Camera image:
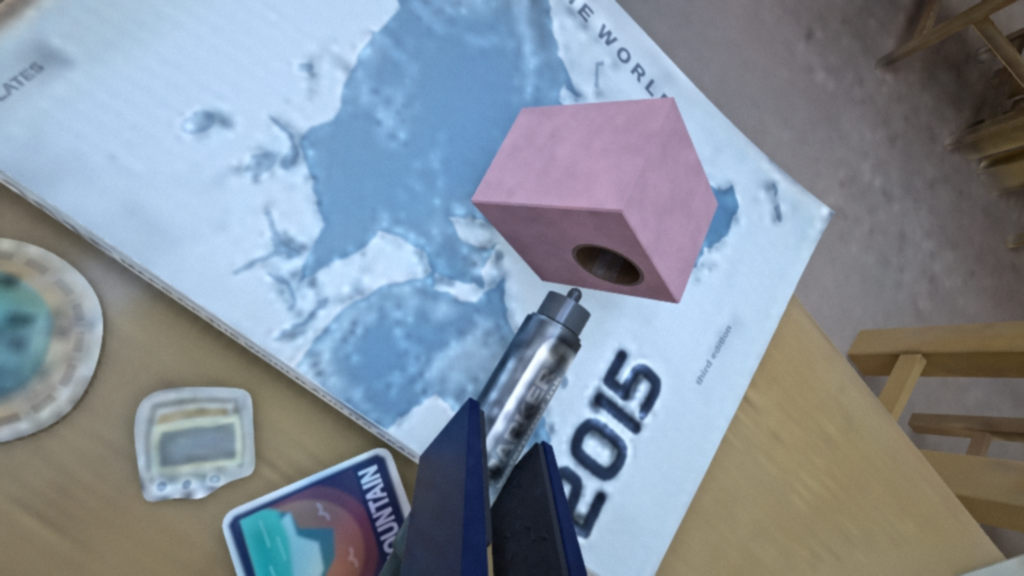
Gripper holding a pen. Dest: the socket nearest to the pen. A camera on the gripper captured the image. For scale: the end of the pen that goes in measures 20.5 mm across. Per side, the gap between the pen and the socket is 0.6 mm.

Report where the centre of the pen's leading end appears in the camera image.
(578, 288)

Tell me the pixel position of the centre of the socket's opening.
(607, 265)

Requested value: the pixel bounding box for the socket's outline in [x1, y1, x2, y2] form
[576, 246, 639, 283]

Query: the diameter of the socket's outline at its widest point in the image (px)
68 px

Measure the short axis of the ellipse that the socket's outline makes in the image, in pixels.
28 px

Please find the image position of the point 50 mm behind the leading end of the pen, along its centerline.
(500, 422)

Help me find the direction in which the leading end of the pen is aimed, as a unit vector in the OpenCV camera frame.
[0.51, -0.84, 0.17]

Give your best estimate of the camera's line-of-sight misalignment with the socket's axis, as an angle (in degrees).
66°

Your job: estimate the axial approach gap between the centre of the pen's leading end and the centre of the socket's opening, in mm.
8.0 mm

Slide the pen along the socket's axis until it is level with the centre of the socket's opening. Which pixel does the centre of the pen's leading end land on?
(587, 268)

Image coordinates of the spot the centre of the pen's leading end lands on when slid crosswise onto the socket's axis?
(598, 287)

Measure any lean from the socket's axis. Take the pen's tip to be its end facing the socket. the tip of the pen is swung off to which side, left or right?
right

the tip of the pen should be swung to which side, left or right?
left

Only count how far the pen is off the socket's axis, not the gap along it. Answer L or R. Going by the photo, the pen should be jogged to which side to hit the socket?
R

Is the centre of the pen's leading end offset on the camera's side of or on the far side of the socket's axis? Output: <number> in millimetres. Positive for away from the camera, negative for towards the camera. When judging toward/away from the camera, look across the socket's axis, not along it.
8.5

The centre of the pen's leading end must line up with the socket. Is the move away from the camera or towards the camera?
towards

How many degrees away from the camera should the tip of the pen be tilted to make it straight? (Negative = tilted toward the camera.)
8°

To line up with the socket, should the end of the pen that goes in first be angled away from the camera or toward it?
away
